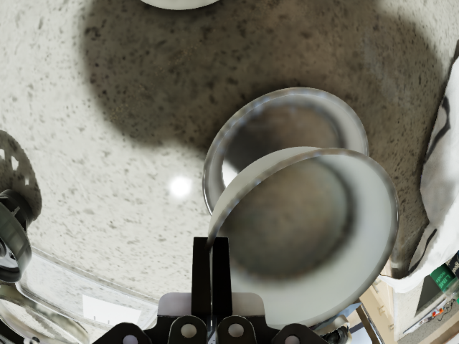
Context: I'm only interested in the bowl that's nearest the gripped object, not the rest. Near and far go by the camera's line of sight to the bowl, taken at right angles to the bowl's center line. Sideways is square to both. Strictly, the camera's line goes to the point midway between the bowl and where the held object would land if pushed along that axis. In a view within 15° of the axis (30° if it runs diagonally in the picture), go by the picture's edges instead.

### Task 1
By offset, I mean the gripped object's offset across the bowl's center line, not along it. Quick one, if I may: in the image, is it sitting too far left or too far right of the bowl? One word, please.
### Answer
left
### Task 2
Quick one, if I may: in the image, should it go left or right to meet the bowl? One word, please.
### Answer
right
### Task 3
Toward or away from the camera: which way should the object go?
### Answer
Toward the camera
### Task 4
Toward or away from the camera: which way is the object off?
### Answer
Away from the camera
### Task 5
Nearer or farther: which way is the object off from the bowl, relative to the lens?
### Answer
Farther
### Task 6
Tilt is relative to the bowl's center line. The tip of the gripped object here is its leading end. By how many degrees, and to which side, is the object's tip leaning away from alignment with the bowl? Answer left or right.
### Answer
7 degrees, left
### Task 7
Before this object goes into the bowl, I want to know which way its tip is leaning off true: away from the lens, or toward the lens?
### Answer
Away from the lens
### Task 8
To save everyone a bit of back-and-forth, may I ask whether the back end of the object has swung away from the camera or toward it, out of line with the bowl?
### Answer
Toward
